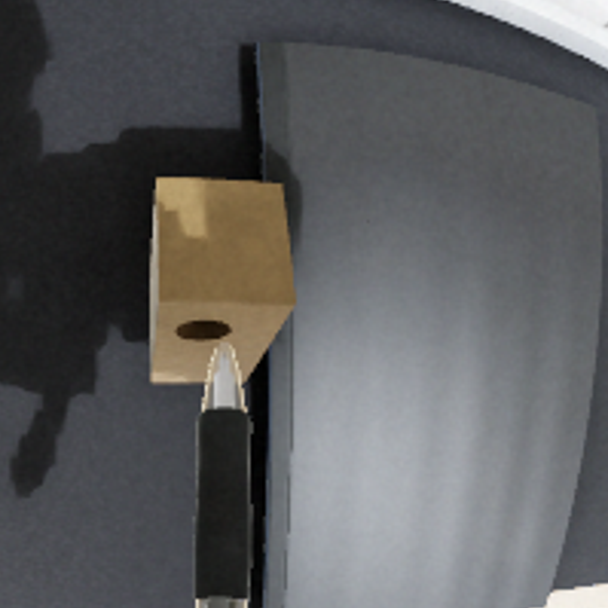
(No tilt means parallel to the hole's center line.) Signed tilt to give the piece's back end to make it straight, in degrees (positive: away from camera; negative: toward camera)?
+10°

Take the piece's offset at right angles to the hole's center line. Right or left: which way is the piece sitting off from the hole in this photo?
right

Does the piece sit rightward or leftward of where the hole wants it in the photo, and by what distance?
Rightward, 4 mm

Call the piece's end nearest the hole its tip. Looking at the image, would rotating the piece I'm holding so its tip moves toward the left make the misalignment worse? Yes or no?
No

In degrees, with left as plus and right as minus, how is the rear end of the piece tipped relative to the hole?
+2°
